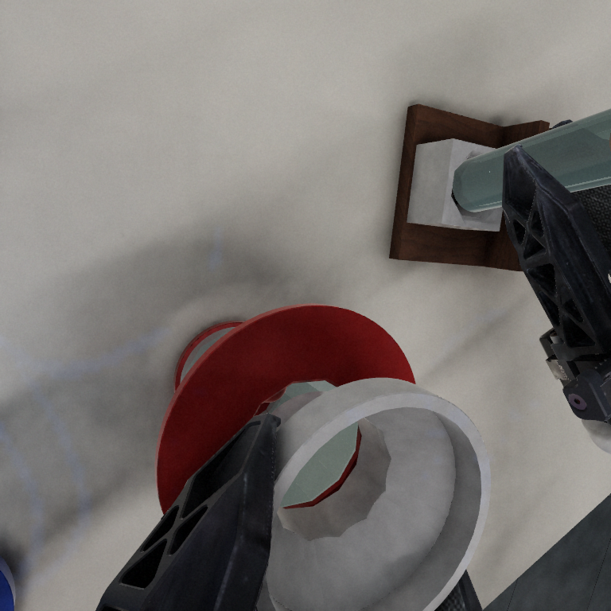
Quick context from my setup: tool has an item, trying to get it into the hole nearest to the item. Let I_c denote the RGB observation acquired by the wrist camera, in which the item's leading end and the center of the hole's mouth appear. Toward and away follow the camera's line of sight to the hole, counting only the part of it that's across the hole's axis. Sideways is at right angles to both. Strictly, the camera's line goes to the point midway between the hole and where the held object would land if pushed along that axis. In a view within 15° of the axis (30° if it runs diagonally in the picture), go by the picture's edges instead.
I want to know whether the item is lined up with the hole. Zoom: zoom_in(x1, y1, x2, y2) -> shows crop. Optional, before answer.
zoom_in(150, 290, 440, 580)
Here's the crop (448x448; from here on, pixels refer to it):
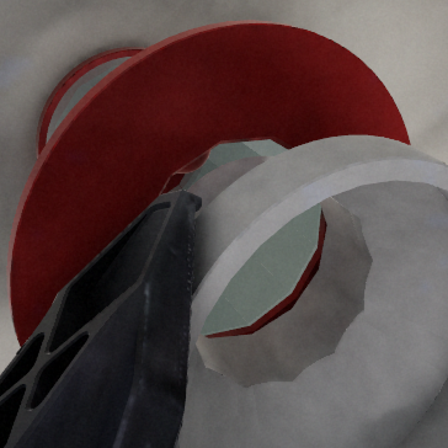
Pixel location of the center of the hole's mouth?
(239, 243)
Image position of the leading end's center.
(245, 250)
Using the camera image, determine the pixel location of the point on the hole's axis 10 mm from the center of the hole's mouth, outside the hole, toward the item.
(263, 266)
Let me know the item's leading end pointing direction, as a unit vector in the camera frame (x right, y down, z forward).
[-0.43, -0.17, 0.89]
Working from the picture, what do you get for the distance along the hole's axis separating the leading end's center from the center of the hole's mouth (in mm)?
8
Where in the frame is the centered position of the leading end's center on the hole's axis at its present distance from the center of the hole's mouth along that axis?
(257, 260)
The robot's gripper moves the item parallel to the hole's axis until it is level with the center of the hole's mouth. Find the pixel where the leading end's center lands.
(228, 233)
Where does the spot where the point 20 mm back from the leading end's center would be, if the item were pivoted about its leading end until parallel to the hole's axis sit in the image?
(300, 303)
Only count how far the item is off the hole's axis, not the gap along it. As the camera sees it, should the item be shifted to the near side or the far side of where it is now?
the far side
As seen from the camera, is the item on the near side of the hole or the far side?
near
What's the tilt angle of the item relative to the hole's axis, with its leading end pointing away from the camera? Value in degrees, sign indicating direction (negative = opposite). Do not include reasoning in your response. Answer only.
1.1
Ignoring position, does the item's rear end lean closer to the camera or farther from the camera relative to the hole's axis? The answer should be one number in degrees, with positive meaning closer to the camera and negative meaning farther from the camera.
1.1
